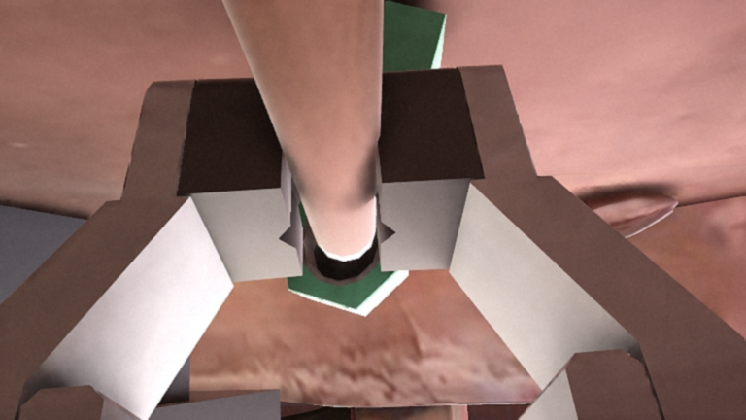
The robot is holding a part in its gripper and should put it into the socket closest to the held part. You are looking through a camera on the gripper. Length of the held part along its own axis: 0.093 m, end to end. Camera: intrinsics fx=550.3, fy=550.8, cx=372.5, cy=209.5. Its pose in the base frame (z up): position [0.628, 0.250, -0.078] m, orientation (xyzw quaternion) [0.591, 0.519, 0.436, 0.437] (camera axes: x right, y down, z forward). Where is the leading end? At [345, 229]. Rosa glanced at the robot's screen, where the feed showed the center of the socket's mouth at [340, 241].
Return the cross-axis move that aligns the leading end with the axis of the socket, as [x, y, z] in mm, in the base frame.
[-0.1, -3.1, -1.4]

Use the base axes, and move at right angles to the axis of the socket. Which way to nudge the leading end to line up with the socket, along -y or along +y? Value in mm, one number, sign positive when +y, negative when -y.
-3.1

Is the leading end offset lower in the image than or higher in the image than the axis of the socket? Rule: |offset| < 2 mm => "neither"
neither

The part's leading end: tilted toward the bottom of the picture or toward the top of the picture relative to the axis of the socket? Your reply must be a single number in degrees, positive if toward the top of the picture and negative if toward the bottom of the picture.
+5

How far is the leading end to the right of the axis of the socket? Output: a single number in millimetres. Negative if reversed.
+3.2

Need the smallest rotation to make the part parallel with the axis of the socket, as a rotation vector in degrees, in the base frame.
[0, -5, 5]

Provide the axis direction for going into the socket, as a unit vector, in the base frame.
[1.00, -0.02, 0.00]

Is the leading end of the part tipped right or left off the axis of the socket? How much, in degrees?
left, 5 degrees
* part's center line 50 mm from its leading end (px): [330, 175]
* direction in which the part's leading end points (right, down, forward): [-0.02, 0.15, 0.99]
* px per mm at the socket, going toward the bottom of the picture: 4.4
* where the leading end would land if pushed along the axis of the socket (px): [354, 245]
